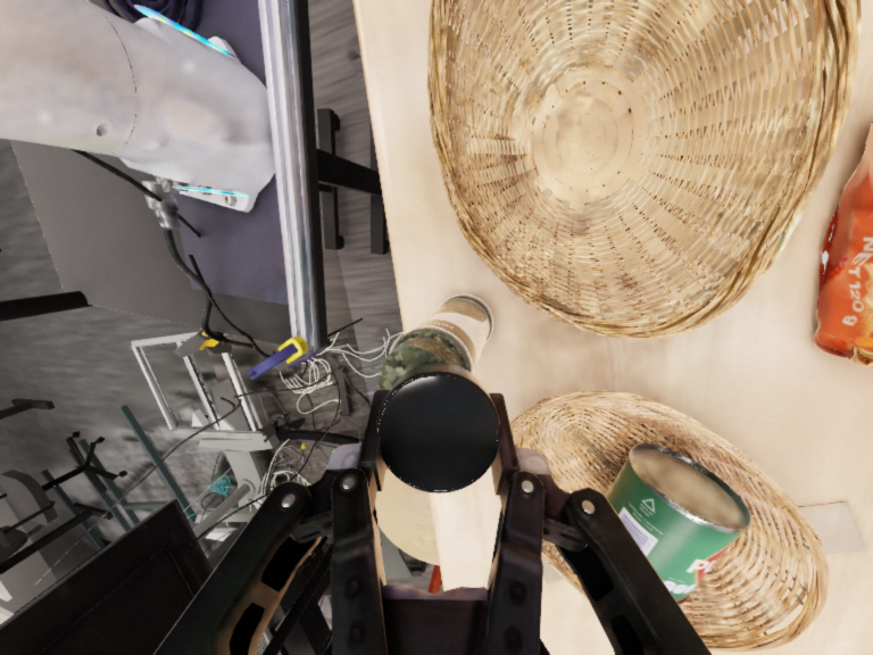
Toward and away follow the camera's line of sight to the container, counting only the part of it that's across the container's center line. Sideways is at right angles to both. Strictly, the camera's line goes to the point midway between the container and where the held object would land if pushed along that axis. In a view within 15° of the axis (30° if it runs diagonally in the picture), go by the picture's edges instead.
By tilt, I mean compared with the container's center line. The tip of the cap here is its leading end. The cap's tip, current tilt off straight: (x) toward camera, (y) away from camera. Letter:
y
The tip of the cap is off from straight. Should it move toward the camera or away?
toward
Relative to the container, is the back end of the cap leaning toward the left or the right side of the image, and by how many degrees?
Toward the right side, 7 degrees
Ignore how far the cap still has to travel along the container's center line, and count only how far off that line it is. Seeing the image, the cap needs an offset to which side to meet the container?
The left
